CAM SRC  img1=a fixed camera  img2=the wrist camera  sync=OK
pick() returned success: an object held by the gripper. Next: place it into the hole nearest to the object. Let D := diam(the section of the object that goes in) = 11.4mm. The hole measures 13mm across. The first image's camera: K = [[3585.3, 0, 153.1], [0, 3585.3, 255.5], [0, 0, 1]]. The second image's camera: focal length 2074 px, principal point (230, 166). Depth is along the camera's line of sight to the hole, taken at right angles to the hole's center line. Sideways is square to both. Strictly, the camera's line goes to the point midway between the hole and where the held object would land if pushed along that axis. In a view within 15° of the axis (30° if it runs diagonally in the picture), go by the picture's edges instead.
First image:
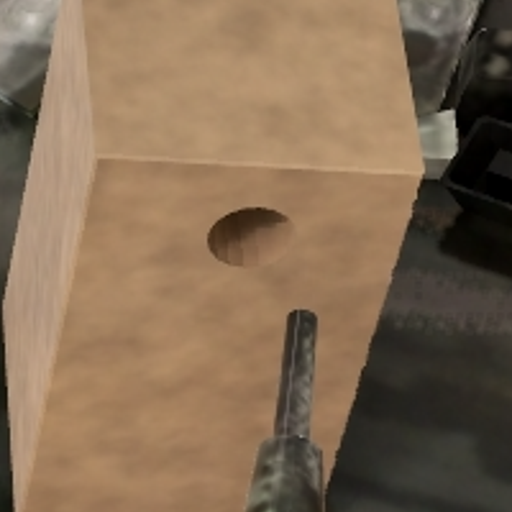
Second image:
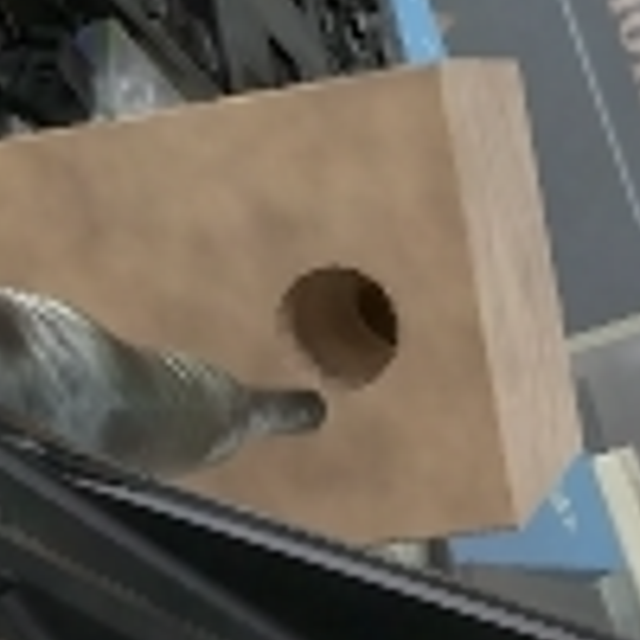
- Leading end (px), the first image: (302, 318)
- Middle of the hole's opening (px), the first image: (252, 237)
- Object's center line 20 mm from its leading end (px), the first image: (291, 436)
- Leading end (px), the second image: (305, 410)
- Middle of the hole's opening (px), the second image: (336, 329)
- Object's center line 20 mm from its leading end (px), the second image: (215, 414)
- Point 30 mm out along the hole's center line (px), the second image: (251, 371)
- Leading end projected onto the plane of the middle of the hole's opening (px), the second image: (342, 387)
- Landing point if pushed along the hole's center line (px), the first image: (292, 241)
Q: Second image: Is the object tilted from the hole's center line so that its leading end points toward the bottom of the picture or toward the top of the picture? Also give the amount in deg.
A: 10° down
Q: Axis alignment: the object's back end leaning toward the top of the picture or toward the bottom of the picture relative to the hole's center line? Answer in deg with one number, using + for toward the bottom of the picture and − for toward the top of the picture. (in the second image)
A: -10
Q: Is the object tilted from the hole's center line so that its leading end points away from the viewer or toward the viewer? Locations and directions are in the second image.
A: Toward
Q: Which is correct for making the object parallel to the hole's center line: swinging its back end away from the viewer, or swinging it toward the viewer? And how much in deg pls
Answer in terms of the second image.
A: 3° toward
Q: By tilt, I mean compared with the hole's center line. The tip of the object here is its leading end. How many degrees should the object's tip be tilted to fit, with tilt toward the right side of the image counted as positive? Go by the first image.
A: -10°
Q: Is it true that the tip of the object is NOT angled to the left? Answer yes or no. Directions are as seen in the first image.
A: yes
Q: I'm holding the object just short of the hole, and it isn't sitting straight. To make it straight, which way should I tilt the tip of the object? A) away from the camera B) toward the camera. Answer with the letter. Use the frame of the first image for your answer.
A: A
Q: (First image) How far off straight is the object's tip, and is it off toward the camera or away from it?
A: 3°, toward the camera
